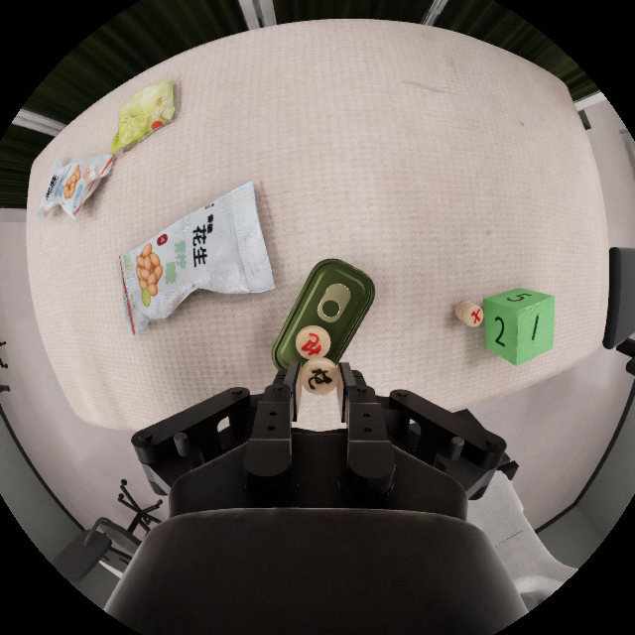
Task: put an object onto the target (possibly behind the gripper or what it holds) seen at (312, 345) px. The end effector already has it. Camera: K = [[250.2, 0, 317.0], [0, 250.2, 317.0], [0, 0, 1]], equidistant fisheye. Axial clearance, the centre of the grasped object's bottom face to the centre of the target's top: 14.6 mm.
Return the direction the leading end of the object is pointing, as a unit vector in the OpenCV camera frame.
[0.01, -0.19, 0.98]
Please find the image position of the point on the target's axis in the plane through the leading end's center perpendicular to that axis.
(312, 352)
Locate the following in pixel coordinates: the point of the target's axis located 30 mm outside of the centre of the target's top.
(311, 362)
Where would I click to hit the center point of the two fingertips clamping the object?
(319, 380)
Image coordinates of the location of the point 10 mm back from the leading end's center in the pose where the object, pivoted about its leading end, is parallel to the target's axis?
(319, 380)
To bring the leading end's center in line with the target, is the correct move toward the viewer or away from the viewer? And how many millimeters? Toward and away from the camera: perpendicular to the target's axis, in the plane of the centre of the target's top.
Toward, 14.3 mm
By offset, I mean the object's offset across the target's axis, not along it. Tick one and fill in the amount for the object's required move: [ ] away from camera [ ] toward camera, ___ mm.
Toward camera, 14.3 mm
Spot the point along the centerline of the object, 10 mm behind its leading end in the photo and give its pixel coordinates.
(319, 379)
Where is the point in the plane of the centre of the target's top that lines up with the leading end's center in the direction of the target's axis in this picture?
(319, 364)
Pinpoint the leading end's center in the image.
(319, 373)
